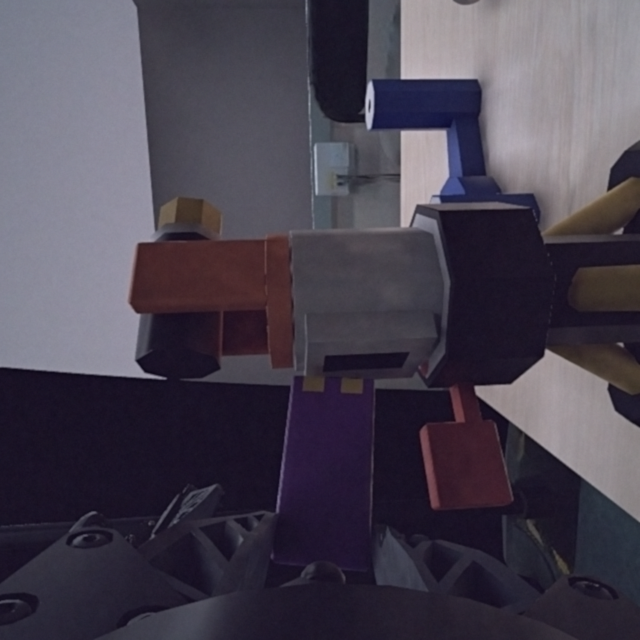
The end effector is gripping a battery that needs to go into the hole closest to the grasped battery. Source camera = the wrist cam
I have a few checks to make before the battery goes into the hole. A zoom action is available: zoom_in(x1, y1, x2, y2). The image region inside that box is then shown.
zoom_in(160, 290, 460, 590)
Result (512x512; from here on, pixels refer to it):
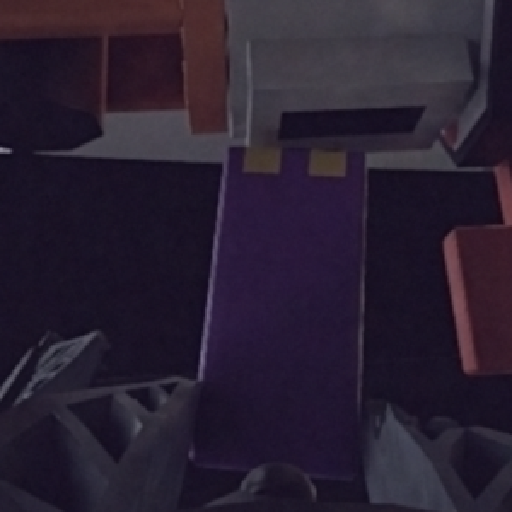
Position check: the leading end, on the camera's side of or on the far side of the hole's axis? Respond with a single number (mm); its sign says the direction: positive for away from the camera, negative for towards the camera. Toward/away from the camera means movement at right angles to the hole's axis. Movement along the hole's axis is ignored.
1
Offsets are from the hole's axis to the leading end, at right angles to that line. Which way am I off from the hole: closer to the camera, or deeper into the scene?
Deeper into the scene.
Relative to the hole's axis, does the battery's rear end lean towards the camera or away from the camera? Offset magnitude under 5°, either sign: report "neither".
neither
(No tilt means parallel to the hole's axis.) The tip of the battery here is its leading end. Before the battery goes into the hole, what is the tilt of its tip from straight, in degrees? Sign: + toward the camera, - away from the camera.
-2°
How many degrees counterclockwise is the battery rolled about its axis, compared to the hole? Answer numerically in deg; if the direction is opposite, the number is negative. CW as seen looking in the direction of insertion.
8
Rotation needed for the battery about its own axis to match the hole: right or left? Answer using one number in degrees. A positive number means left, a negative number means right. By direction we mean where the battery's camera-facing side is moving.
-8
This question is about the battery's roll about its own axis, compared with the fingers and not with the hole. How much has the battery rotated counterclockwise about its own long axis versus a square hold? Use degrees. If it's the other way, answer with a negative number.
8
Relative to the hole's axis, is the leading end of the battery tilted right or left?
Right
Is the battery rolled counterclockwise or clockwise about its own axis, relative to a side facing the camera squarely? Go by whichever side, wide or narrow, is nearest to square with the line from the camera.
Counterclockwise
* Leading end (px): (298, 158)
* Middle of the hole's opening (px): (350, 123)
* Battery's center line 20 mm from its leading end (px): (289, 273)
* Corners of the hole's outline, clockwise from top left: (280, 111), (429, 104), (413, 134), (276, 140)
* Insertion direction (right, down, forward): [-0.07, -0.89, 0.46]
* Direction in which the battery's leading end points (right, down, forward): [0.08, -0.88, 0.47]
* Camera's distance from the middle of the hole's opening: 14.4 cm
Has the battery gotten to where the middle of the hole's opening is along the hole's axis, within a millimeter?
No
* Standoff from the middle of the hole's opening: 5 mm
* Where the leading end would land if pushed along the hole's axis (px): (295, 131)
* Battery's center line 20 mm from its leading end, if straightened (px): (307, 274)
